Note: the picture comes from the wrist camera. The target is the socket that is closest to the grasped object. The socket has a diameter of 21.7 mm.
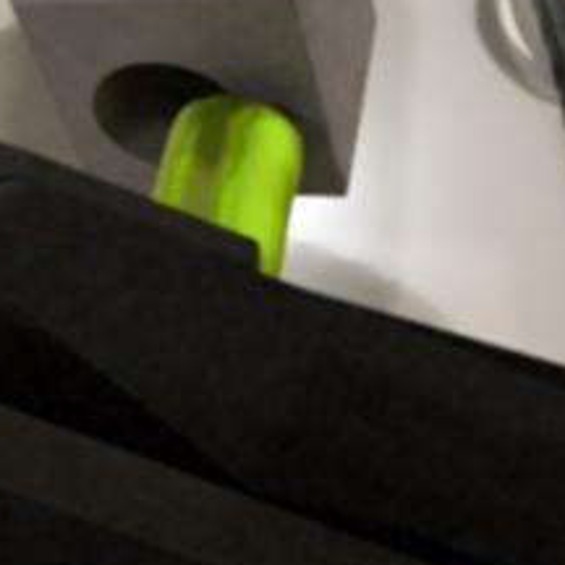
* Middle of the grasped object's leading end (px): [239, 135]
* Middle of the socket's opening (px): [169, 118]
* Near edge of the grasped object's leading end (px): [252, 94]
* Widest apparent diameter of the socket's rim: 161 px
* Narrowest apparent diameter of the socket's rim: 103 px
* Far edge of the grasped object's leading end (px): [227, 174]
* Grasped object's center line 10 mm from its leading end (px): [224, 195]
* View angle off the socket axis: 51°
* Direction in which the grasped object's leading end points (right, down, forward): [0.19, -0.65, 0.74]
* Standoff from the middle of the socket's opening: 3.2 mm
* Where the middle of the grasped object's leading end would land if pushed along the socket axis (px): [243, 117]

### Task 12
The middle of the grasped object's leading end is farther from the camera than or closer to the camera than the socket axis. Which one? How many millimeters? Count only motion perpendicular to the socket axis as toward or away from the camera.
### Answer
4.4 mm closer

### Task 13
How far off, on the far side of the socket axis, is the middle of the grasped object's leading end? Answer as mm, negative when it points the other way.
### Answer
-4.4

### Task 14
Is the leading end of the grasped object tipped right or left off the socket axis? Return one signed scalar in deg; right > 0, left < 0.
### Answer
0

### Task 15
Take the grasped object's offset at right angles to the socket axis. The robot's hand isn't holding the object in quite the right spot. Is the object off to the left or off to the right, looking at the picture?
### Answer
It's off to the right.

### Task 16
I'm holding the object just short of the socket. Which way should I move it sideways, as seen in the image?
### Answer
Left.
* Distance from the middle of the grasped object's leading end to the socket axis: 10.5 mm
